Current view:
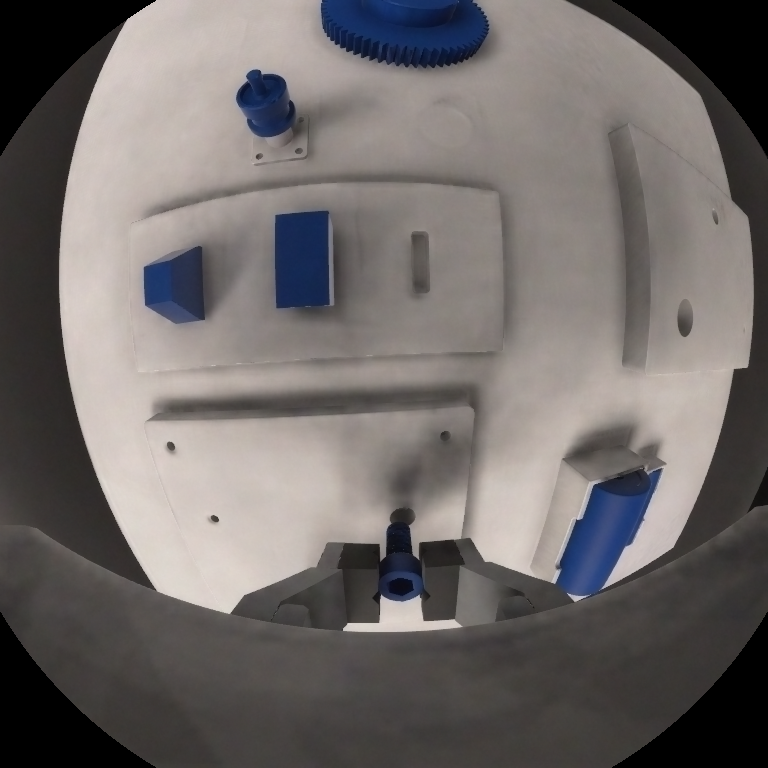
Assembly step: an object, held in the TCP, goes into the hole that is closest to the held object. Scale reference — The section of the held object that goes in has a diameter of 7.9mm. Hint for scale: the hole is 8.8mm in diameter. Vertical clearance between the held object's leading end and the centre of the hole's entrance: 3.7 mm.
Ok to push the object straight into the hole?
Not yet. Tilt the object's rear end 4.9° right and 8.9° farther from the camera, pivoting on its leading end. Move the object 2.5 mm right and 2.0 mm closer to the camera. Then guide it straight in.
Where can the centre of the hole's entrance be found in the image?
(402, 517)
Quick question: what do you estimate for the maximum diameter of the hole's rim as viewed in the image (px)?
26 px
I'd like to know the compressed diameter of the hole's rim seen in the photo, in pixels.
19 px
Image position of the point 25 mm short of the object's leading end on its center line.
(400, 580)
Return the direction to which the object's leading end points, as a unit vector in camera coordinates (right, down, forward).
[0.02, -0.12, 0.99]
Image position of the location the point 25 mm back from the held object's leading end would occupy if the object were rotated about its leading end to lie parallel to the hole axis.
(410, 587)
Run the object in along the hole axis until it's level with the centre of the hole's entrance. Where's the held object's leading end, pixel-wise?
(396, 523)
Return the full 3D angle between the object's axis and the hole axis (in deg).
10.1°
